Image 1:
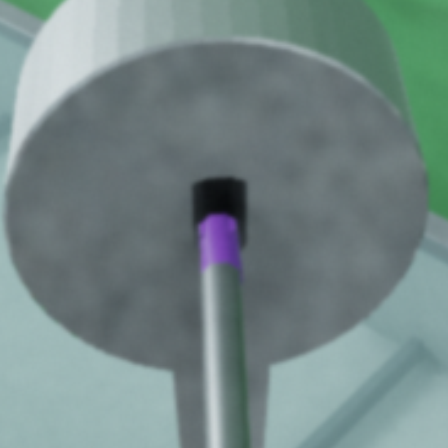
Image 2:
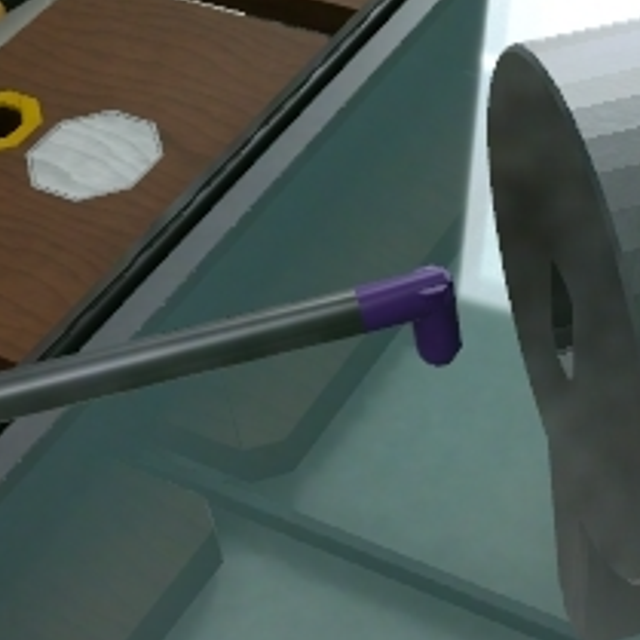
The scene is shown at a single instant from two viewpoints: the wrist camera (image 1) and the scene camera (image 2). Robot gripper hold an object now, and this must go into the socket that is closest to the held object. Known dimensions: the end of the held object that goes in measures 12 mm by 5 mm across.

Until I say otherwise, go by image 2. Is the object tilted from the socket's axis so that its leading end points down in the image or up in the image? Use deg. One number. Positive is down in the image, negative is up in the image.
0
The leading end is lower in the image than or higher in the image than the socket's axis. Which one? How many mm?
4 mm higher
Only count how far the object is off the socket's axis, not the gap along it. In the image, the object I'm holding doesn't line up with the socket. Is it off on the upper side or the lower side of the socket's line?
upper
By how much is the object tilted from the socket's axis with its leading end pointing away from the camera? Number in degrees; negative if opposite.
-1
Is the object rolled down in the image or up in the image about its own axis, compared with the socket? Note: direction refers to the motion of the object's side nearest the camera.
up
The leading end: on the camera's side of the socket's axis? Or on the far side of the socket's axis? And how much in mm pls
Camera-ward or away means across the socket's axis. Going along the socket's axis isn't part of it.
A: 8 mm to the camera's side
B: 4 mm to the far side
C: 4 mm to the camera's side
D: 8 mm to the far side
C
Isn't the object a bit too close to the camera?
Yes
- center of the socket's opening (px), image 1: [219, 218]
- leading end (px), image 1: [221, 244]
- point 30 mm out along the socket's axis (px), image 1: [229, 367]
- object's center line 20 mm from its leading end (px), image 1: [225, 349]
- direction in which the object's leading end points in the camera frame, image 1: [-0.11, -0.49, 0.86]
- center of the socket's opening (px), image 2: [562, 322]
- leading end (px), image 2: [456, 312]
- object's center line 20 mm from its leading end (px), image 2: [279, 355]
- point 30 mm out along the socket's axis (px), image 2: [307, 386]
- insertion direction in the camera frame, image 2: [0.96, -0.25, 0.13]
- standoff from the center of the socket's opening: 12 mm
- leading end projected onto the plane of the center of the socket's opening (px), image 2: [560, 287]
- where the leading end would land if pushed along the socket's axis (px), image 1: [217, 189]
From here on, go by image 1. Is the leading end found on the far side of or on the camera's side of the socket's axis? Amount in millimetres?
5 mm to the camera's side
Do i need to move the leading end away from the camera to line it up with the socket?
yes
